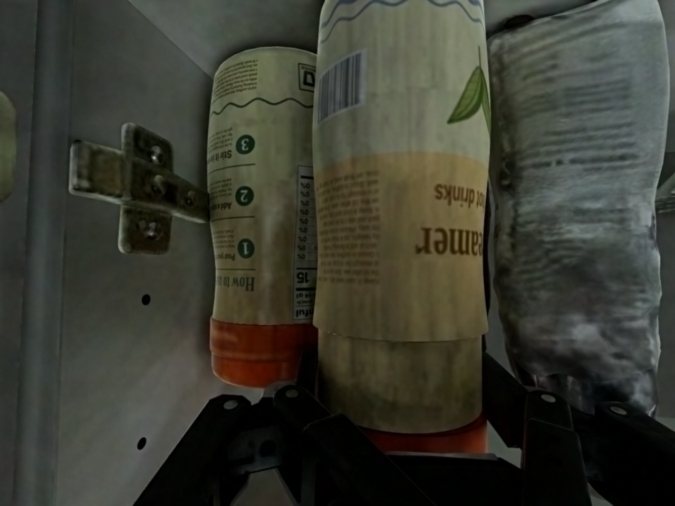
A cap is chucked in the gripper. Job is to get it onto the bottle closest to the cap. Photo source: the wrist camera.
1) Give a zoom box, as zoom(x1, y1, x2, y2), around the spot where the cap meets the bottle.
zoom(250, 176, 580, 506)
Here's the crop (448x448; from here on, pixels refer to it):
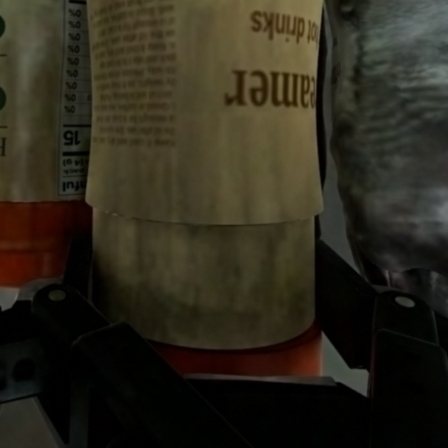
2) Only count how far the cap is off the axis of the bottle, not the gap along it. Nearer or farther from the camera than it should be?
farther
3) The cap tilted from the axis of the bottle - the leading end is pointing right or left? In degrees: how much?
right, 1°
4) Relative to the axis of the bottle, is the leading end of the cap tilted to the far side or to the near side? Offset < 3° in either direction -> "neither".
far side
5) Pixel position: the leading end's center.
(199, 304)
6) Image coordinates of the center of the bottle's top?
(199, 295)
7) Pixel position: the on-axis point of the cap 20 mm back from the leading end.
(198, 367)
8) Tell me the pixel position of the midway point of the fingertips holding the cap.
(192, 252)
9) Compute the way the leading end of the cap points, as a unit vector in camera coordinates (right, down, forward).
[0.04, -0.99, 0.12]
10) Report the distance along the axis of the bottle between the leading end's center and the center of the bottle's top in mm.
5.2 mm
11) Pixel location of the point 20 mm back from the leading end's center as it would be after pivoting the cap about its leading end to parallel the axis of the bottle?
(199, 365)
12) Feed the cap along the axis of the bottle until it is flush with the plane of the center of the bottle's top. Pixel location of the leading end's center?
(199, 288)
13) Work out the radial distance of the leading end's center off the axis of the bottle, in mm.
6.4 mm
